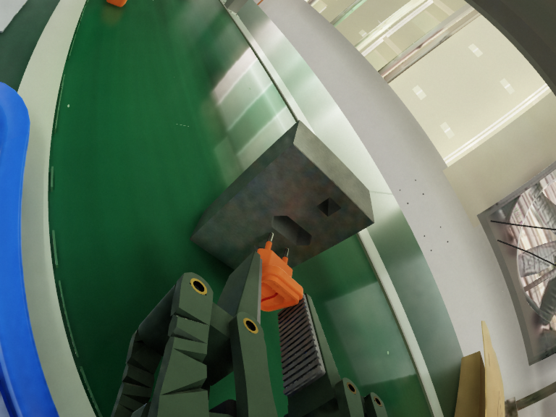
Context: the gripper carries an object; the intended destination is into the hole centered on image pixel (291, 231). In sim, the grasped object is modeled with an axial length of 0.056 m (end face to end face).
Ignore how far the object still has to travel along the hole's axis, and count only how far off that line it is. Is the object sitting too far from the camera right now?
Yes
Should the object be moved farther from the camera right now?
No
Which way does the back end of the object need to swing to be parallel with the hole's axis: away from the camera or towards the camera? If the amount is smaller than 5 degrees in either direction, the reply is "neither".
neither
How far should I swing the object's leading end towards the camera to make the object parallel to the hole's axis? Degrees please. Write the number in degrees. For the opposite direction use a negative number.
1
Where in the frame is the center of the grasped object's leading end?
(279, 241)
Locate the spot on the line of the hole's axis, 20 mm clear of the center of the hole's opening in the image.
(287, 253)
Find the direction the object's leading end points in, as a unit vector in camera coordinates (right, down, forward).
[0.15, -0.62, 0.77]
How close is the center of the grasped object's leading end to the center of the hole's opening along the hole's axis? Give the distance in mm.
2 mm
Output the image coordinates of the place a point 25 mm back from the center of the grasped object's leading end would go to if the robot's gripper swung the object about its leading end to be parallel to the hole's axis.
(273, 270)
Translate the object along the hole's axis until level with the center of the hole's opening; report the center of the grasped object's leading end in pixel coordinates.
(279, 239)
